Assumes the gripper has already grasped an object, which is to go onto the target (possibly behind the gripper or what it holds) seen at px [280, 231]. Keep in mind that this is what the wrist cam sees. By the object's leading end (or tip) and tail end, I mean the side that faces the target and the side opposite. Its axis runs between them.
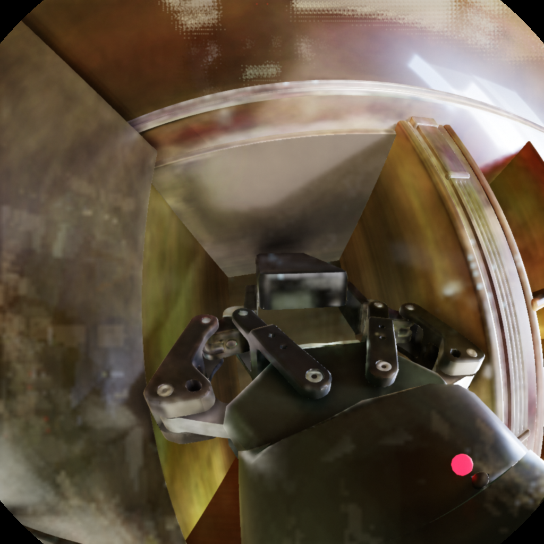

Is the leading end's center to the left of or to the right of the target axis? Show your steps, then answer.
Leading end at [289, 259], target at [280, 231]
Gap along the axis ≈ 35.1 mm
Pushed straight on, it lands at [283, 223]
Its miss has a component of 4.5 px right
Scale that way ≈ 1.06 px/mm
Offset = 4.5 / 1.06 = 4.2 mm
=> Right

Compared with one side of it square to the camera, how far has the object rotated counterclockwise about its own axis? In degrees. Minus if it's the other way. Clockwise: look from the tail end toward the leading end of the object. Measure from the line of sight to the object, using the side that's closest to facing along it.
-9

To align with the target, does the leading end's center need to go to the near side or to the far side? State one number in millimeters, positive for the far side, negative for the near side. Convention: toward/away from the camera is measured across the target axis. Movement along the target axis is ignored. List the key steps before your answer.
Leading end at [289, 259], target at [280, 231]
Gap along the axis ≈ 35.1 mm
Pushed straight on, it lands at [283, 223]
Its miss has a component of 6.8 px to the near side
Scale that way ≈ 0.5 px/mm
Offset = 6.8 / 0.5 = 13.6 mm
=> +13.6

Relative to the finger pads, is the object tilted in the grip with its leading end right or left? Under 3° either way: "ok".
ok

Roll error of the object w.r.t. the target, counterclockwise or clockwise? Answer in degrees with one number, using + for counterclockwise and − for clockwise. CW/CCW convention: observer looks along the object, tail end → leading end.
-7

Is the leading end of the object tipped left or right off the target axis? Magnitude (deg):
9° right

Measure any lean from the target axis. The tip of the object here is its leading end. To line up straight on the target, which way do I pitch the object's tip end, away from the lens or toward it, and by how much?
Away from the lens, 27°
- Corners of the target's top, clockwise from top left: [141, 171], [397, 133], [339, 260], [227, 277]
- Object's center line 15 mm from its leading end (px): [289, 276]
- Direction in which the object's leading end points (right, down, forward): [-0.01, -0.99, -0.16]
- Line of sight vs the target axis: 63°
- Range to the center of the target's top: 23.9 cm
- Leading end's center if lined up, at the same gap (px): [285, 265]
